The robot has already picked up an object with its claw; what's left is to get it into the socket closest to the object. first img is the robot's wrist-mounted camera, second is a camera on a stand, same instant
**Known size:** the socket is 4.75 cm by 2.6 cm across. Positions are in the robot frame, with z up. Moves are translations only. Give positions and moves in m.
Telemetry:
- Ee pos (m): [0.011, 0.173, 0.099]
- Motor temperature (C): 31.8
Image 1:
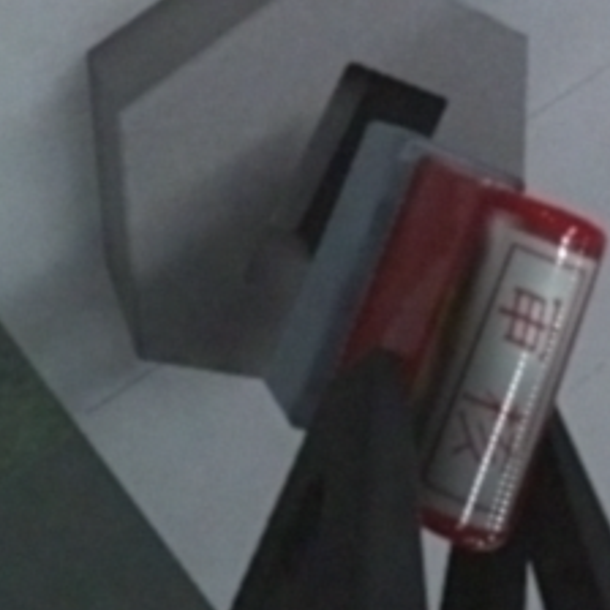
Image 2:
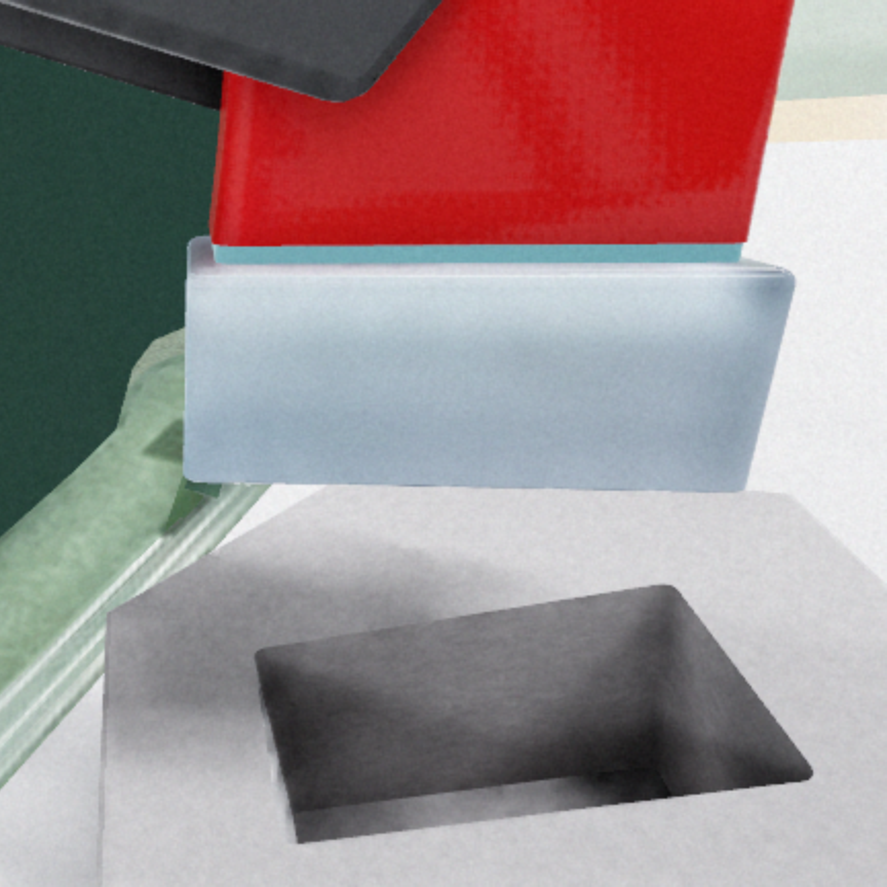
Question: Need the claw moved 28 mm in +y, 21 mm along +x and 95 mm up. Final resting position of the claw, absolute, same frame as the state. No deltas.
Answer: [0.032, 0.201, 0.194]
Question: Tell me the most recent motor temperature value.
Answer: 31.8 C
